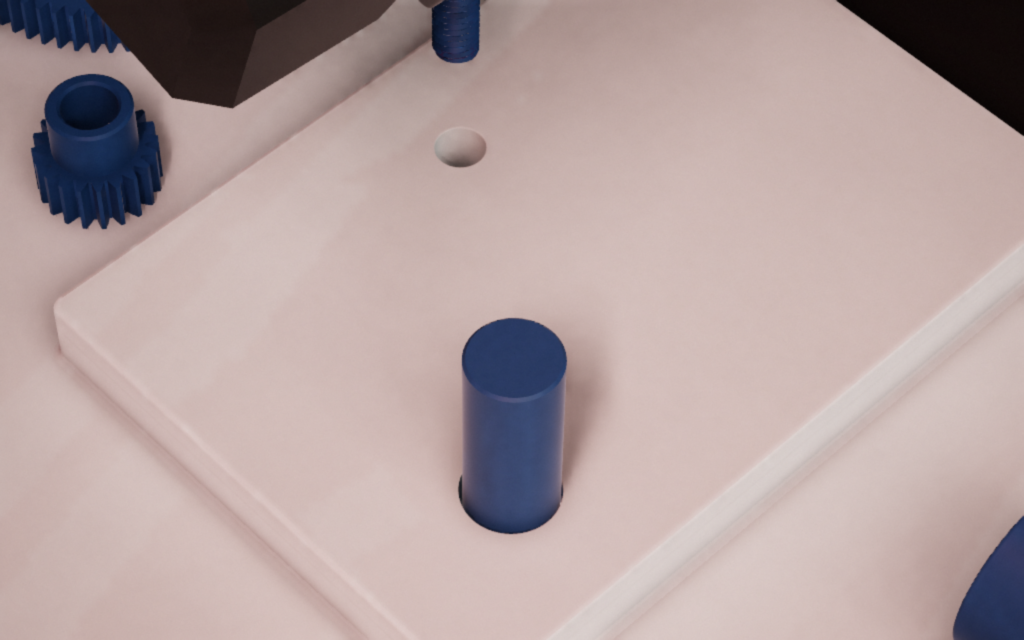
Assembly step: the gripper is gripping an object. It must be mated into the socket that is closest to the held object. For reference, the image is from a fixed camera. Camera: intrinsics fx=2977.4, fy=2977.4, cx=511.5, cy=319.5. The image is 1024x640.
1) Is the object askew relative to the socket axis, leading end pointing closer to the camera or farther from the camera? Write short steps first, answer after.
If it were straight, the object would be seen about 42° from end-on
It's seen about 48° from end-on
Its top leans 48 - 42 = 6° farther from the camera, so its leading end points closer to the camera
Answer: Closer
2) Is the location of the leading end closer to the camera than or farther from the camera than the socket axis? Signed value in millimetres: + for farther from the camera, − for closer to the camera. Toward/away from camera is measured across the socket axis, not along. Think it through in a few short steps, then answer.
Leading end at [455, 47], socket at [460, 146]
Gap along the axis ≈ 24.1 mm
Pushed straight in, it lands at [456, 139]
Its miss has a component of 7.5 px farther from the camera
Scale that way ≈ 4.31 px/mm
Offset = 7.5 / 4.31 = 1.7 mm
Answer: 1.7
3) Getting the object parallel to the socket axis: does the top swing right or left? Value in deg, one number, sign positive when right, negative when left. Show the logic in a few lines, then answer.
Leading end at [455, 47]
10 mm back along its center line: [455, 3]
If it were straight, that would be at [455, 7]
The difference has a component of 0.5 px right
At about 5.95 px/mm, that's 0.5 / 5.95 = 0.1 mm
Its top leans asin(0.1 / 10) = 1° that way, so its leading end points left
Answer: -1
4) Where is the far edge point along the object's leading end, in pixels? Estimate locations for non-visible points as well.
[455, 31]
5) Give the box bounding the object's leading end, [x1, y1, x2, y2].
[431, 31, 479, 63]
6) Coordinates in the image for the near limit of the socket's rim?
[460, 166]
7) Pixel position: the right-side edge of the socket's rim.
[485, 146]
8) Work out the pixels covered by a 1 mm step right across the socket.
5.7
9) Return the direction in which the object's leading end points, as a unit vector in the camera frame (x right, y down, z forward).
[-0.02, 0.68, 0.73]
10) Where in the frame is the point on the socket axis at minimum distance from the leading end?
[459, 55]
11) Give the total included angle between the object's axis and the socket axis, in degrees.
6°
